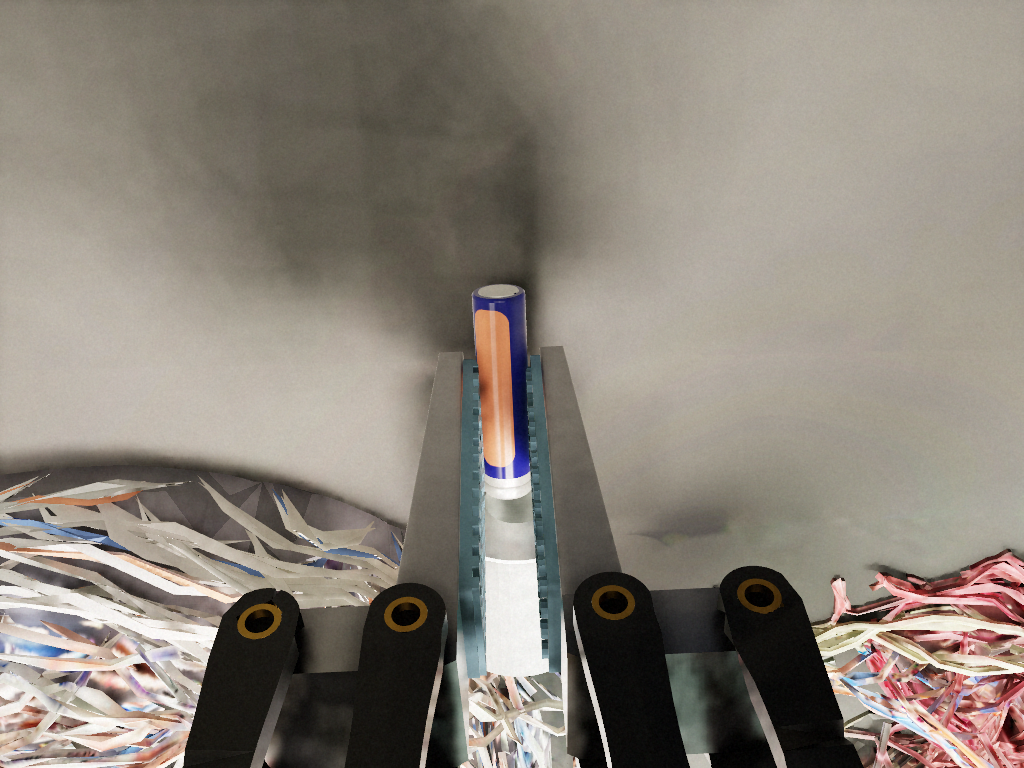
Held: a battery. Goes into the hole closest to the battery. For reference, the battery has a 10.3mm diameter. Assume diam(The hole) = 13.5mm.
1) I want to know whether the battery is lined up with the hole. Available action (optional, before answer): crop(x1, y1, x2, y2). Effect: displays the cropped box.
crop(360, 310, 610, 560)
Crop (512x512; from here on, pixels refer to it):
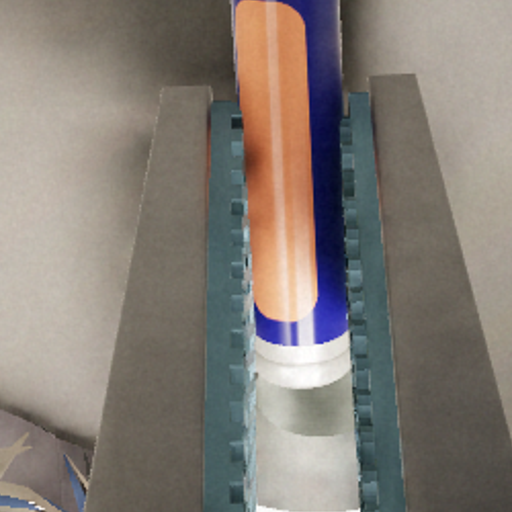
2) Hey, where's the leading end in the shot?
(304, 374)
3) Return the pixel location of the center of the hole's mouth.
(319, 389)
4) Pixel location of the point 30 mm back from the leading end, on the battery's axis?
(290, 103)
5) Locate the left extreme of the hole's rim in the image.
(254, 391)
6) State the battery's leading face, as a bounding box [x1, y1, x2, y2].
[255, 350, 353, 399]
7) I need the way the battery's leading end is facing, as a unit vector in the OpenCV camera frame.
[0.04, 0.92, 0.39]
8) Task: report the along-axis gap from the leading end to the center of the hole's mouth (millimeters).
2.9 mm
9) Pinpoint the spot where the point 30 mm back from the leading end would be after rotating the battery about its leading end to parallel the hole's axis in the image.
(297, 143)
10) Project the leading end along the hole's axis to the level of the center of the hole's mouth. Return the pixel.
(304, 394)
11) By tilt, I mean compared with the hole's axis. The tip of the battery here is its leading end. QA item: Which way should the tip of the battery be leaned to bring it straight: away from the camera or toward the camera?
The tip should be leaned 15° away from the camera.
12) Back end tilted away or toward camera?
away
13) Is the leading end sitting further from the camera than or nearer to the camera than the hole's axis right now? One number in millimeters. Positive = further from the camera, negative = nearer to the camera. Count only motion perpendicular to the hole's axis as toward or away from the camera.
-0.6
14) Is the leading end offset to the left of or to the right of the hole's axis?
left
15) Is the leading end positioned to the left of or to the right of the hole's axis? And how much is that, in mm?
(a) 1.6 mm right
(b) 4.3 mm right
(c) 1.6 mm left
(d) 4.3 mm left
c
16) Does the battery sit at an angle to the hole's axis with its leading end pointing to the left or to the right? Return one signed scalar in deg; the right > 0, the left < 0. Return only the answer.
1
